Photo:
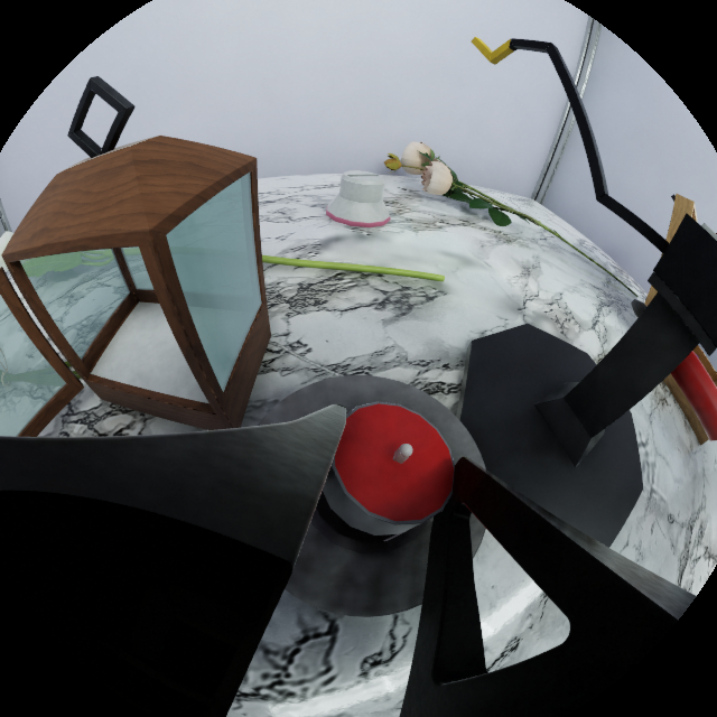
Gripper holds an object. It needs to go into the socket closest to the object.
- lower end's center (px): [379, 476]
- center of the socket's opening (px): [371, 483]
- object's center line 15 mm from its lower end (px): [400, 456]
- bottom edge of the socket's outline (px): [372, 543]
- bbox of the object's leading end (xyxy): [319, 424, 431, 535]
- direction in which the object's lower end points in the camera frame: [-0.32, 0.69, 0.65]
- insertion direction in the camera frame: [-0.13, 0.63, 0.77]
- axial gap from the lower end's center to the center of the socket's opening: 6 mm
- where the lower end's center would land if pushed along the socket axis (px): [375, 481]
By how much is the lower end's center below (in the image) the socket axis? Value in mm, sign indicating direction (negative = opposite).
-1
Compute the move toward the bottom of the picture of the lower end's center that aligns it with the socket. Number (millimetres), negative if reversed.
1
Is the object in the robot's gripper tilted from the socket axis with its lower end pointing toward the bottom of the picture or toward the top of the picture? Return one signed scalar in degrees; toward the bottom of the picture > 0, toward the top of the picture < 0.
7
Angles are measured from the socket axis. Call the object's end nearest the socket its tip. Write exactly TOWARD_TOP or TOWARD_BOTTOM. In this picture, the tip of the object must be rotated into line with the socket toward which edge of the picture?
TOWARD_TOP
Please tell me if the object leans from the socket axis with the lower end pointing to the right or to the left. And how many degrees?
11° left
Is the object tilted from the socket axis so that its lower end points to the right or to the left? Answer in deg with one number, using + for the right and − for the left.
-11
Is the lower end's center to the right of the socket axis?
yes
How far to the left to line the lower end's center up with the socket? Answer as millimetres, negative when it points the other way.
2
